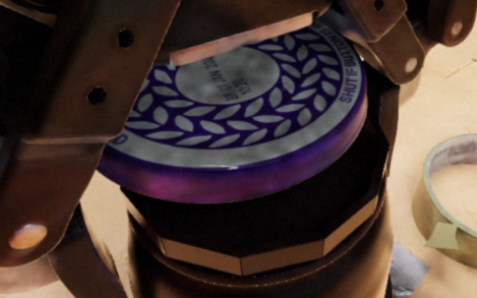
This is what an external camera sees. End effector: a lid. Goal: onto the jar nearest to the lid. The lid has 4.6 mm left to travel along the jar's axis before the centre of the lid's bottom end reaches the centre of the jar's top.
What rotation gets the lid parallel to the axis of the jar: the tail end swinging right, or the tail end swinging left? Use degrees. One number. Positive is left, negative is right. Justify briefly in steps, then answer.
Leading end at x=230, y=93
10 mm back along its center line: x=227, y=60
If it were straight, that would be at x=227, y=60
The difference has a component of 0.3 px right
At about 4.51 px/mm, that's 0.3 / 4.51 = 0.1 mm
Its tail end leans asin(0.1 / 10) = 1° that way, so its leading end points left
=> 1
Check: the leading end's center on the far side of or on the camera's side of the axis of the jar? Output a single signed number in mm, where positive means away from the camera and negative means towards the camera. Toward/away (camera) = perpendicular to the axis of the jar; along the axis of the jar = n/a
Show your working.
Leading end at x=230, y=93, jar at x=261, y=140
Gap along the axis ≈ 4.6 mm
Pushed straight on, it lands at x=232, y=108
Its miss has a component of 35.2 px away from the camera
Scale that way ≈ 2.77 px/mm
Offset = 35.2 / 2.77 = 12.7 mm
=> 12.7
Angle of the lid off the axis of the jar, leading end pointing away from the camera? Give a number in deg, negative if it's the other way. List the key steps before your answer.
If it were straight, the lid would be seen about 51° from end-on
It's seen about 51° from end-on
Its tail end leans 51 - 51 = 0°
=> 0
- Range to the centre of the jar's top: 11.1 cm
